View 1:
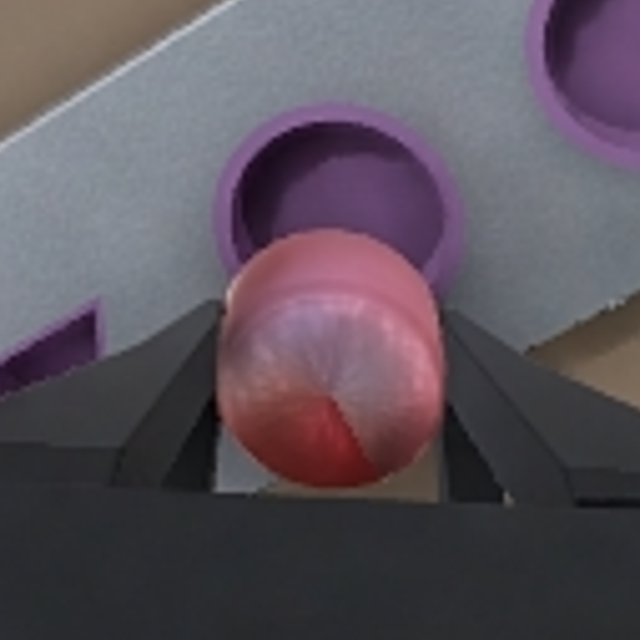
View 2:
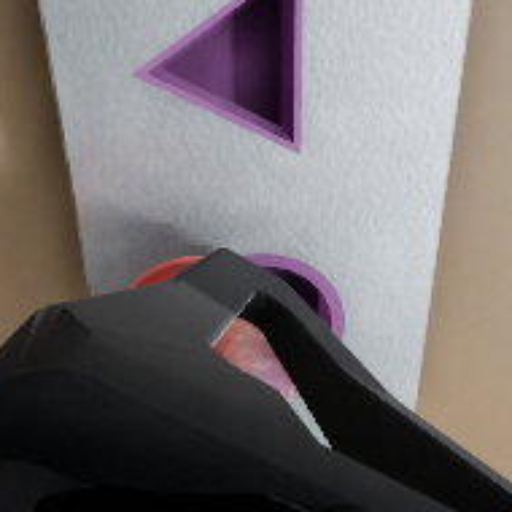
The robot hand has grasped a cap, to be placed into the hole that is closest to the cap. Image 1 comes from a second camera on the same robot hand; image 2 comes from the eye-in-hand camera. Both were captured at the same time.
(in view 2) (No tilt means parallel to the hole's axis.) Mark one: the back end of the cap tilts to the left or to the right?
left
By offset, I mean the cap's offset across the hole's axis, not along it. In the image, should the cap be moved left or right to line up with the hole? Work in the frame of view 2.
Right
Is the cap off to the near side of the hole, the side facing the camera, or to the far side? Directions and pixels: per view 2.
near
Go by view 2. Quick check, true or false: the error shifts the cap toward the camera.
True
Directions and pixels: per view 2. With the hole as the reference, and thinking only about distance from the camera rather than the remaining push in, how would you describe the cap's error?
Closer to the camera than the target
